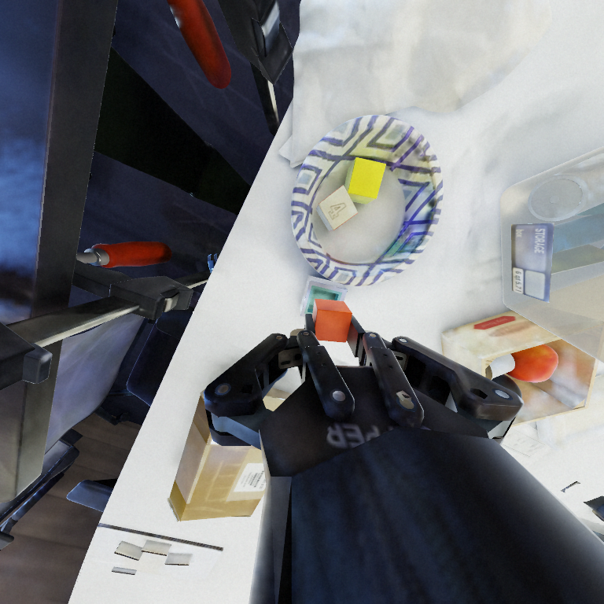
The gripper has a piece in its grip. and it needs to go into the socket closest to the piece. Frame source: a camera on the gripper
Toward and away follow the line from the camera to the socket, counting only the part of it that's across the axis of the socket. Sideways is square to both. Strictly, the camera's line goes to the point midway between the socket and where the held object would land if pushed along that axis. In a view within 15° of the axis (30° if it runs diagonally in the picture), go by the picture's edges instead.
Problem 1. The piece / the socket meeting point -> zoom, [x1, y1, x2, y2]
[280, 270, 380, 370]
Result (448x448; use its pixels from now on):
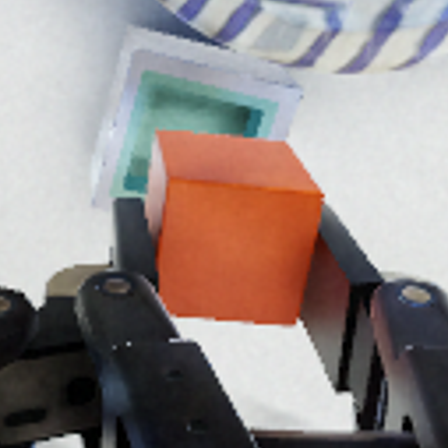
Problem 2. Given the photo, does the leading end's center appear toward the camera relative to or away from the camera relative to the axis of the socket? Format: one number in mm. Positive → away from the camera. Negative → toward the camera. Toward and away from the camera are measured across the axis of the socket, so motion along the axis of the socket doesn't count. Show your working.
Leading end at (212, 194), socket at (192, 150)
Gap along the axis ≈ 32.0 mm
Pushed straight in, it lands at (194, 149)
Its miss has a component of 0.2 px toward the camera
Scale that way ≈ 3.54 px/mm
Offset = 0.2 / 3.54 = 0.1 mm
Final answer: -0.1
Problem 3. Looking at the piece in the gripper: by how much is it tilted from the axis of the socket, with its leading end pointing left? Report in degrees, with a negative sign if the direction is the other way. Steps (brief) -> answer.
Leading end at (212, 194)
20 mm back along its center line: (226, 232)
If it were straight, that would be at (226, 232)
The difference has a component of 0.3 px left
At about 4.95 px/mm, that's 0.3 / 4.95 = 0.1 mm
Its tail end leans asin(0.1 / 20) = 0° that way
Final answer: 0
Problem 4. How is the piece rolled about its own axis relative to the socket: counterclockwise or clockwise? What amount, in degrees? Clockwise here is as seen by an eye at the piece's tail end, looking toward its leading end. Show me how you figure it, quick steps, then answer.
Across its leading end, its midline runs from (146, 188) to (276, 201)
Matched to the socket, that would run from (148, 180) to (274, 209)
So it's rolled about 8° counterclockwise
Final answer: Counterclockwise, 8°
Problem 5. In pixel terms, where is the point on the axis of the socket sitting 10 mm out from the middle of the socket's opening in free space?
(197, 163)
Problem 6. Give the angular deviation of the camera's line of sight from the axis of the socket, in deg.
20°
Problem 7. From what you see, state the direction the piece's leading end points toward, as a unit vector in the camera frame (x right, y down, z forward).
[-0.01, -0.32, 0.95]
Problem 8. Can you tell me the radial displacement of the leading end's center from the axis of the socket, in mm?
0.6 mm
